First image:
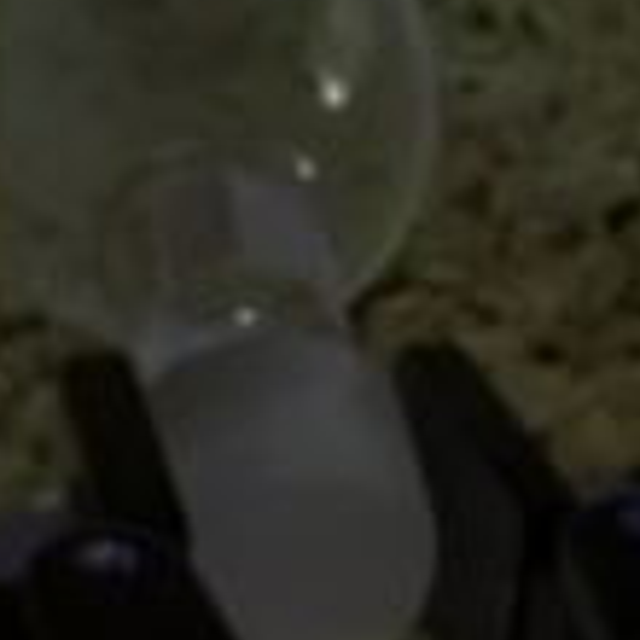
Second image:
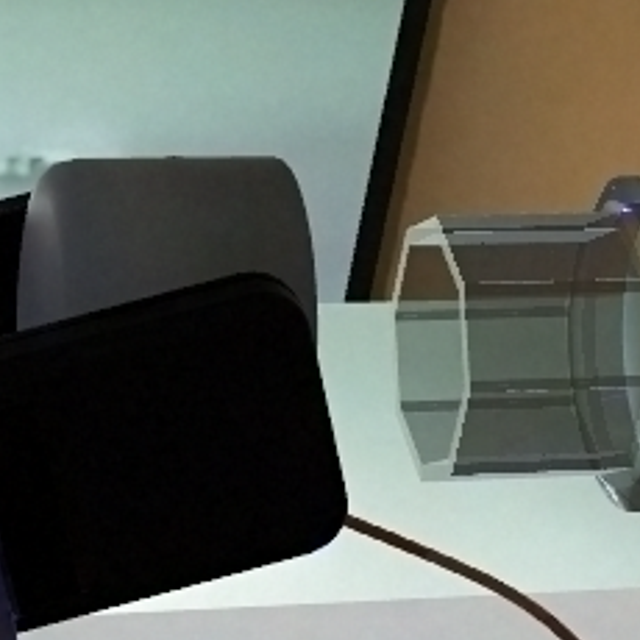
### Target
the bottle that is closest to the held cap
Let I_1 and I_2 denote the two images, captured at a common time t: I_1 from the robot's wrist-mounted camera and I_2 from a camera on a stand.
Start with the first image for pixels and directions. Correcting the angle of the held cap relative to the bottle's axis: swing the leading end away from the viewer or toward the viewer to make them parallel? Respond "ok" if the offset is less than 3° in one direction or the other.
ok
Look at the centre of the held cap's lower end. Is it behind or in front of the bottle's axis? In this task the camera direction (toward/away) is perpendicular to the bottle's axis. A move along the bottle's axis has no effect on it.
behind
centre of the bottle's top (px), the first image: (241, 347)
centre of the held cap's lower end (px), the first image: (260, 447)
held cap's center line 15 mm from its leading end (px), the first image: (284, 560)
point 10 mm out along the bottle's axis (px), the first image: (255, 412)
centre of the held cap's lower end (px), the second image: (276, 329)
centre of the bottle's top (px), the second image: (428, 350)
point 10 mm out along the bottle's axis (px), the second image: (310, 353)
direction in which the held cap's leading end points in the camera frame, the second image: [0.96, -0.01, 0.28]
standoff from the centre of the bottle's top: 13 mm
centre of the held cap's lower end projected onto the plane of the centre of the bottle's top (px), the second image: (428, 325)
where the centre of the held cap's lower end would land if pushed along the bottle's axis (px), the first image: (243, 363)
